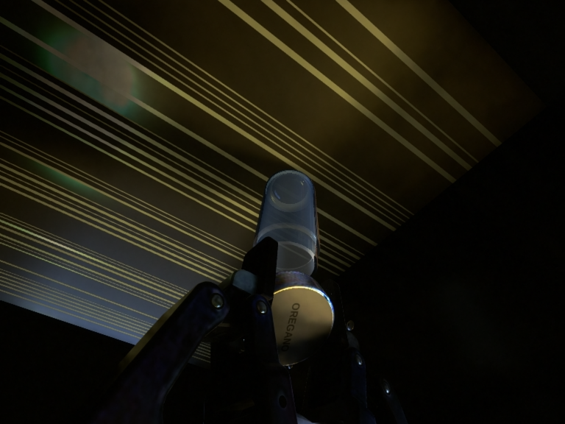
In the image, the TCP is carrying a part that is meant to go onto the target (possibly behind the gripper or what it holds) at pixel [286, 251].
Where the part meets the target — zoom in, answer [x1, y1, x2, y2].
[210, 160, 420, 370]
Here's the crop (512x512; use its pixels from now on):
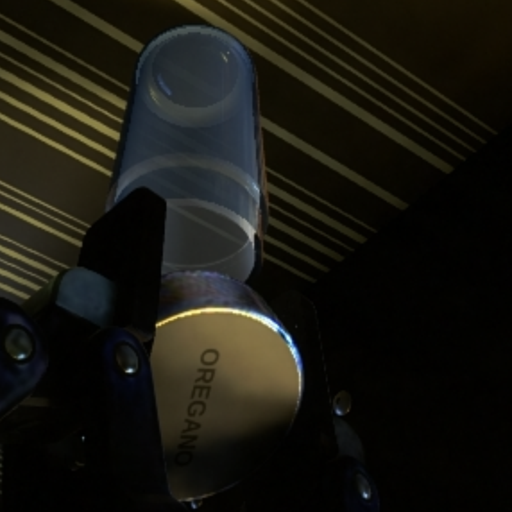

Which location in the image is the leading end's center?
(180, 365)

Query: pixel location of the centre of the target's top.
(186, 223)

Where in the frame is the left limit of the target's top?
(106, 218)

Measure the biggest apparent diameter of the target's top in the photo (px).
159 px

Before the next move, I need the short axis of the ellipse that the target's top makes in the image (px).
115 px

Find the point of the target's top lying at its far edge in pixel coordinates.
(183, 277)

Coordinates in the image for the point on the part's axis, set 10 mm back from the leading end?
(193, 395)

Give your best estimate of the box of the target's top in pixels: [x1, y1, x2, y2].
[107, 161, 266, 277]

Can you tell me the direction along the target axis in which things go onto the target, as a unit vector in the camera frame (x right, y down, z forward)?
[0.05, -0.58, 0.81]

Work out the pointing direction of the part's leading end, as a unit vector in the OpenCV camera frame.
[-0.26, -0.26, 0.93]

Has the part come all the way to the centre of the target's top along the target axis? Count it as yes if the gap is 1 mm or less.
no

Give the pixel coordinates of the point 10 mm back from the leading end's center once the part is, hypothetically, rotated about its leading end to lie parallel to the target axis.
(177, 409)

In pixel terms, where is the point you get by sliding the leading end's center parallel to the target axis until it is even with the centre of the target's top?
(188, 223)

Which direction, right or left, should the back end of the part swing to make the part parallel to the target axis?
left

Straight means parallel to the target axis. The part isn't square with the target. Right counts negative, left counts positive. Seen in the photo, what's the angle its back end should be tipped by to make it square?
17°

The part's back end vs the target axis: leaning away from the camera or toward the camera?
toward
